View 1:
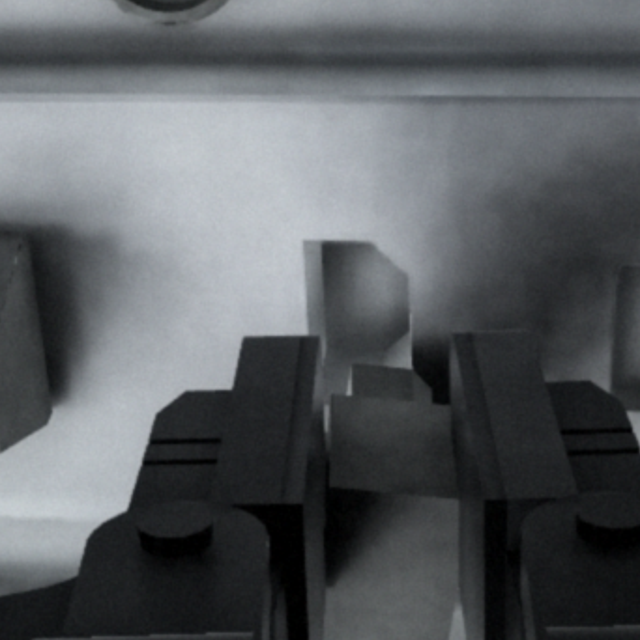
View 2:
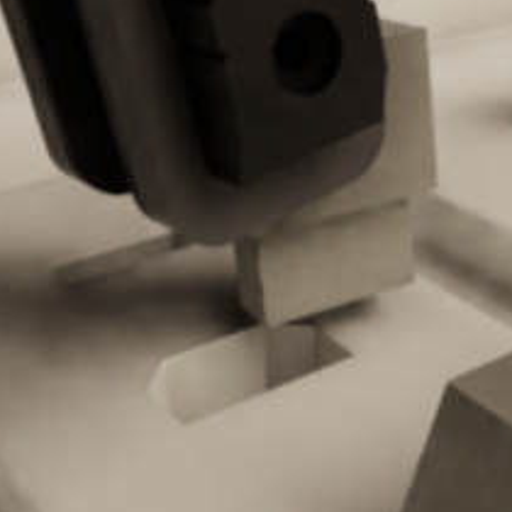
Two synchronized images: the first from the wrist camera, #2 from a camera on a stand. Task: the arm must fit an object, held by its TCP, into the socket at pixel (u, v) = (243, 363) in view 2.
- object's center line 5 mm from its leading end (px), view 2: (319, 244)
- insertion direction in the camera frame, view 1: [0.13, -0.53, 0.84]
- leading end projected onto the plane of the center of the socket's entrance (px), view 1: (385, 421)
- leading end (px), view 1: (382, 437)
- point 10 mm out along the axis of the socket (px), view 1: (347, 378)

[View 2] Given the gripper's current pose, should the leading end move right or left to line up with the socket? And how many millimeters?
left, 8.0 mm
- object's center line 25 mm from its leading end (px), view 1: (386, 586)
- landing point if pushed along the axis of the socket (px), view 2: (324, 316)
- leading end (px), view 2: (323, 290)
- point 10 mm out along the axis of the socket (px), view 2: (239, 268)
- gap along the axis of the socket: 3.1 mm
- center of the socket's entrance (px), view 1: (359, 325)

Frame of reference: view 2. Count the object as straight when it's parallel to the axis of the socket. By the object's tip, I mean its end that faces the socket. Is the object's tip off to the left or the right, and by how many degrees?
The right, 5°

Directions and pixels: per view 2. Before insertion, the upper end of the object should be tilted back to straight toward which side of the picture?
Right

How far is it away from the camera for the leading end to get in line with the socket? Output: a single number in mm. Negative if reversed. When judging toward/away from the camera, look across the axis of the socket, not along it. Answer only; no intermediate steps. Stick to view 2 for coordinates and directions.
-8.1

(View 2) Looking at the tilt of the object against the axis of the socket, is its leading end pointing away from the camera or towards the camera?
towards

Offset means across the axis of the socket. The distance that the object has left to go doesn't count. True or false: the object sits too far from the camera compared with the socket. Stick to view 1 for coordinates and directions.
True
